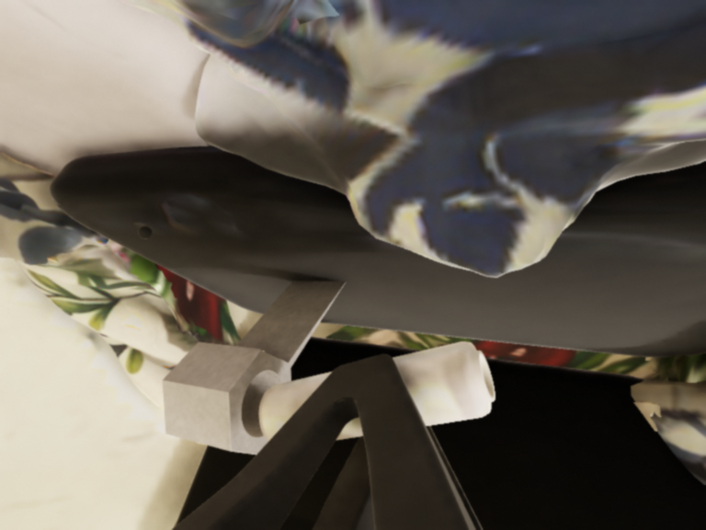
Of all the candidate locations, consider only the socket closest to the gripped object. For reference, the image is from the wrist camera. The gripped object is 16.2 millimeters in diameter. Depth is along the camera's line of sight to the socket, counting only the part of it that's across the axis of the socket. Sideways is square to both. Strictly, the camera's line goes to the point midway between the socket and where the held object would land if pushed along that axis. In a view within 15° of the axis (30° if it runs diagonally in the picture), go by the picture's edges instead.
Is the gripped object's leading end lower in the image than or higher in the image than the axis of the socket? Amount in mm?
3.1 mm lower
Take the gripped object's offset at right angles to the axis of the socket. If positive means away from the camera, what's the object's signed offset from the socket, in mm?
-4.4 mm
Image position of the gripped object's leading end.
[272, 417]
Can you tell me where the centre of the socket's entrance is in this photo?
[264, 403]
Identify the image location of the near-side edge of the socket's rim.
[243, 398]
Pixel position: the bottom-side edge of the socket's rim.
[255, 437]
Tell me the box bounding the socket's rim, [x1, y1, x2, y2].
[241, 370, 283, 437]
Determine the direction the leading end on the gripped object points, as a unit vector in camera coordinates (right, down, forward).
[-0.87, 0.30, 0.39]
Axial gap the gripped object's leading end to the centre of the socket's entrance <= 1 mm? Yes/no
no
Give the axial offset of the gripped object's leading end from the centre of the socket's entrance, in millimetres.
7.4
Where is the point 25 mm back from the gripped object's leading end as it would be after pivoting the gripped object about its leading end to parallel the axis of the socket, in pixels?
[354, 434]
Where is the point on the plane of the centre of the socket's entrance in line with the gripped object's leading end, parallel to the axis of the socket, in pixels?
[251, 412]
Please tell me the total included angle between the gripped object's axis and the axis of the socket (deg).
17
